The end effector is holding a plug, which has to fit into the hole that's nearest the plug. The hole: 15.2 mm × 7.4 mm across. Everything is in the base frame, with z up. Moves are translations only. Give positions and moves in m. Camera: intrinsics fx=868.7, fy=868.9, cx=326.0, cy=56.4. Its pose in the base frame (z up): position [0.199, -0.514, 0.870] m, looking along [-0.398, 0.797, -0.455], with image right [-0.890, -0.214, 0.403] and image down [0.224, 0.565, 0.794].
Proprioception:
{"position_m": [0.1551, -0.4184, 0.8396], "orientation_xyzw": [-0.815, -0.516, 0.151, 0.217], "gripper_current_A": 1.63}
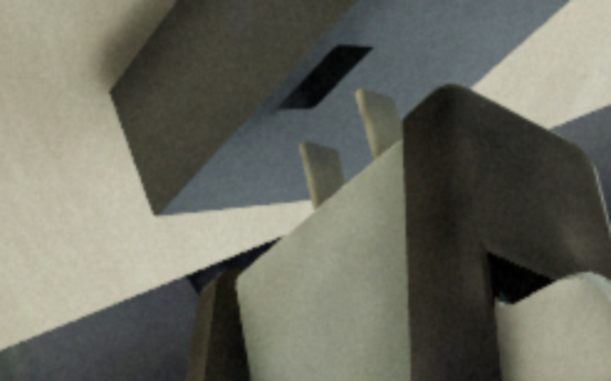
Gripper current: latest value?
1.63 A
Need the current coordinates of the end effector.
[0.1551, -0.4184, 0.8396]
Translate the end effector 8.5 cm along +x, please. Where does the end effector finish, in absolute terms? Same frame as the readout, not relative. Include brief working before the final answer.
Now at [0.1551, -0.4184, 0.8396]
Move by [0.0850, 0.0000, 0.0000]
x: 0.1551 + 0.0850 = 0.2401
y: -0.4184 + 0.0000 = -0.4184
z: 0.8396 + 0.0000 = 0.8396
Answer: [0.2401, -0.4184, 0.8396]
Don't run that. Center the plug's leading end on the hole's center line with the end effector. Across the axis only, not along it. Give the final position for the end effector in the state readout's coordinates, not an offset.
[0.1547, -0.4176, 0.8396]
